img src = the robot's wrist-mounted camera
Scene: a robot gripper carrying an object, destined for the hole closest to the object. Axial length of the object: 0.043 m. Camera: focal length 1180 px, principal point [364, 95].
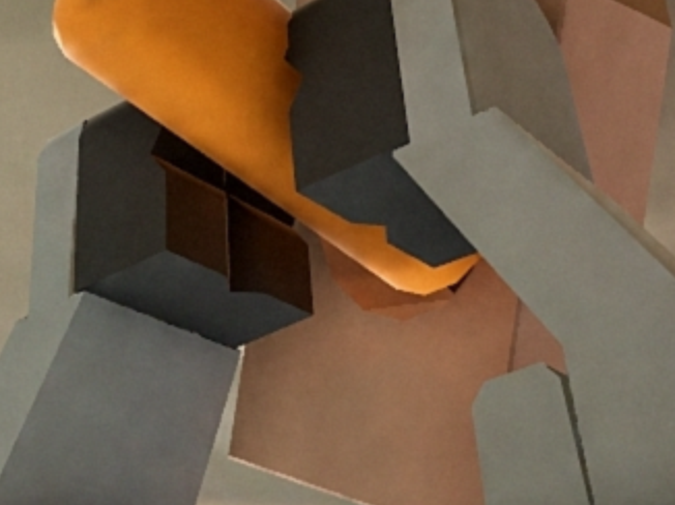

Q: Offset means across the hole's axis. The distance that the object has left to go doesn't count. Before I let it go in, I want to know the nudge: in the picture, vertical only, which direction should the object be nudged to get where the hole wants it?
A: Up

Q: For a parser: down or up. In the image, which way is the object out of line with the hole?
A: down

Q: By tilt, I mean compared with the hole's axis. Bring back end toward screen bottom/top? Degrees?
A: Toward screen bottom, 26°

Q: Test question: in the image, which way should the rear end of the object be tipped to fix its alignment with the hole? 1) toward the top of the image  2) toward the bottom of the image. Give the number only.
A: 2

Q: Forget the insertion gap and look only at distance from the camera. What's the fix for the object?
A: Move it away from the camera.

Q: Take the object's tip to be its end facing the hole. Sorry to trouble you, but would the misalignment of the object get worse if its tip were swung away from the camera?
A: No
